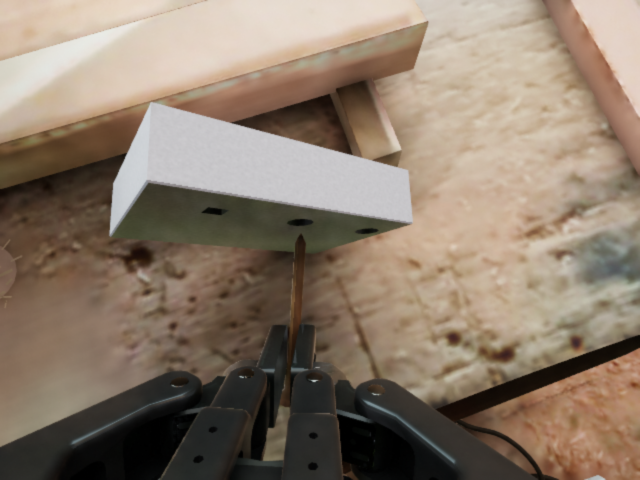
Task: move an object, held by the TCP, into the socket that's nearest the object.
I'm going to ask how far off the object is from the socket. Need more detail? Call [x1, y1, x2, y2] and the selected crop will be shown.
[260, 210, 360, 310]
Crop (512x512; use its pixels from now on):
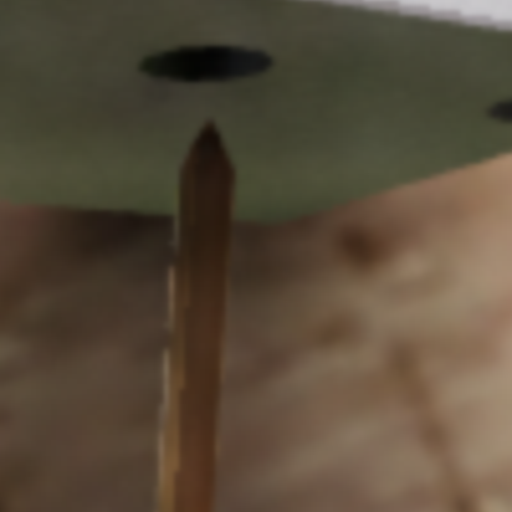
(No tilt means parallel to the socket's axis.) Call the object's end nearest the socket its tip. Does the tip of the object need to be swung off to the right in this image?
No.
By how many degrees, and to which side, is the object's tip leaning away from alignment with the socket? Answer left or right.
5 degrees, right
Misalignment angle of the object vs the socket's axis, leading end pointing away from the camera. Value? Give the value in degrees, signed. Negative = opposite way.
-16
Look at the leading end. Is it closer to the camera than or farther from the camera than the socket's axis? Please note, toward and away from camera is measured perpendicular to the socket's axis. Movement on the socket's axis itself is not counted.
Farther
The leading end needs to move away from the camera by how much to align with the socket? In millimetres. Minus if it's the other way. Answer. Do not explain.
-5.8
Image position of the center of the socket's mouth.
(206, 64)
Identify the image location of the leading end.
(210, 116)
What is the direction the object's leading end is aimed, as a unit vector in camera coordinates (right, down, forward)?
[0.07, -1.00, -0.06]
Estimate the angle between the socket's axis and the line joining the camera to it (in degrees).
75
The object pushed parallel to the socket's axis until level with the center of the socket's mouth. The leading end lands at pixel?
(209, 82)
